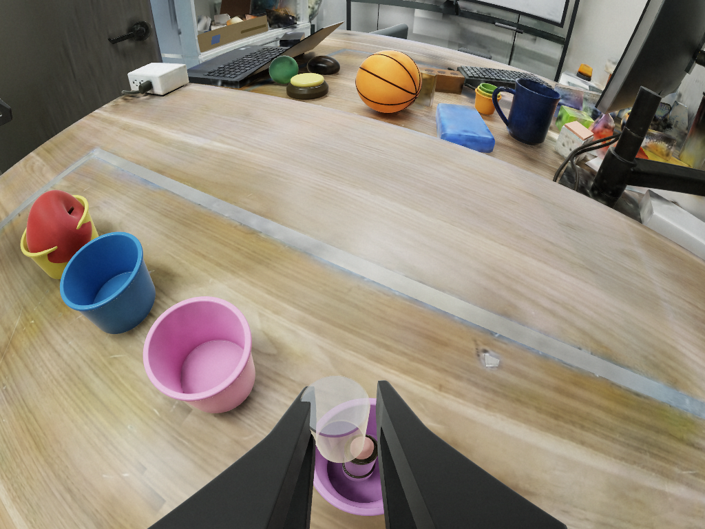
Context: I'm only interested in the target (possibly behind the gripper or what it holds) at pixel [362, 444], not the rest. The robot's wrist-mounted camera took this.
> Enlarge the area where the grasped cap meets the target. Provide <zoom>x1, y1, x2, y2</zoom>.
<zoom>290, 390, 390, 490</zoom>
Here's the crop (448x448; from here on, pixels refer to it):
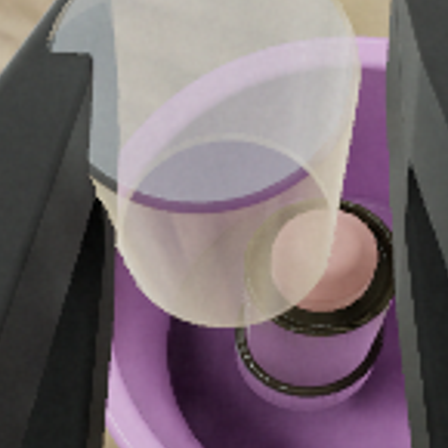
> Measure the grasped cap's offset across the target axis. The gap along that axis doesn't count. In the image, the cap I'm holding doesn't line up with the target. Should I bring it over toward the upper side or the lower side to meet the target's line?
lower
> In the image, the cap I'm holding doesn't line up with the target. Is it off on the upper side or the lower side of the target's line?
upper
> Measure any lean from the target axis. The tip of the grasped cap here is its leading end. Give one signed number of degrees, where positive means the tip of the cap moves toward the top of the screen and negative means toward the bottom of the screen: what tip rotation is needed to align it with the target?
-2
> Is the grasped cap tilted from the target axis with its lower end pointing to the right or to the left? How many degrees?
Right, 1°
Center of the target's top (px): (326, 246)
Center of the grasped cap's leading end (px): (227, 232)
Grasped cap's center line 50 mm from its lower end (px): (216, 101)
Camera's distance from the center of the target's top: 16.1 cm
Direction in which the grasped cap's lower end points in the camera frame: [-0.02, 0.63, 0.78]
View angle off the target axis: 13°
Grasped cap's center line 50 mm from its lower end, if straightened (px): (225, 74)
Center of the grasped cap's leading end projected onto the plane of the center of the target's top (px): (227, 235)
